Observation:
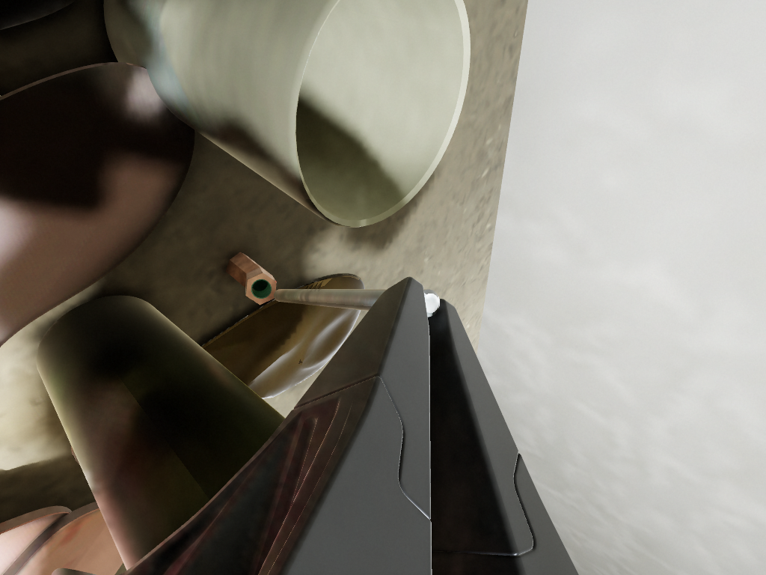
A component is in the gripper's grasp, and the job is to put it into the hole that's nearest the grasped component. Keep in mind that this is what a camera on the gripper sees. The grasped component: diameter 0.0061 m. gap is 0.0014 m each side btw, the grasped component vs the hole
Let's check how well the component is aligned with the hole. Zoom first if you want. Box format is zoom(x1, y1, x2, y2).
zoom(230, 250, 330, 350)
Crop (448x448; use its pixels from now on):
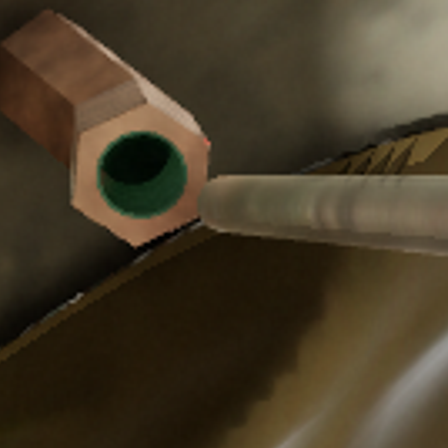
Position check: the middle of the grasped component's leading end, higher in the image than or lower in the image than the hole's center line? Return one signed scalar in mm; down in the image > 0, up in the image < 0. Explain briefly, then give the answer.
Leading end at [222, 203], hole at [141, 175]
Gap along the axis ≈ 1.9 mm
Pushed straight in, it lands at [221, 201]
Its miss has a component of 29.8 px down in the image
Scale that way ≈ 8.9 px/mm
Offset = 29.8 / 8.9 = 3.3 mm
Answer: +3.3
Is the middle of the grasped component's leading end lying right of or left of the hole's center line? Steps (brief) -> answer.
Leading end at [222, 203], hole at [141, 175]
Gap along the axis ≈ 1.9 mm
Pushed straight in, it lands at [221, 201]
Its miss has a component of 78.4 px right
Scale that way ≈ 9.19 px/mm
Offset = 78.4 / 9.19 = 8.5 mm
Answer: Right
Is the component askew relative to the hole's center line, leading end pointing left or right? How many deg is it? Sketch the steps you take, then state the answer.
Leading end at [222, 203]
50 mm back along its center line: [359, 211]
If it were straight, that would be at [269, 284]
The difference has a component of 93.1 px right
At about 11.42 px/mm, that's 93.1 / 11.42 = 8.2 mm
Its back end leans asin(8.2 / 50) = 9° that way, so its leading end points left
Answer: Left, 9 degrees
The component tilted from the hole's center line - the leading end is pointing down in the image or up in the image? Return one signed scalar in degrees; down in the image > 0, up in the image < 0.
+7
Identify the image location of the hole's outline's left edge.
[99, 176]
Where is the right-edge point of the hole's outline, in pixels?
[183, 173]
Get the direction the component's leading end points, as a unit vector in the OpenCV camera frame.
[-0.45, 0.00, 0.89]
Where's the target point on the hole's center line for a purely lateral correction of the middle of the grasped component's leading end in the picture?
[142, 177]
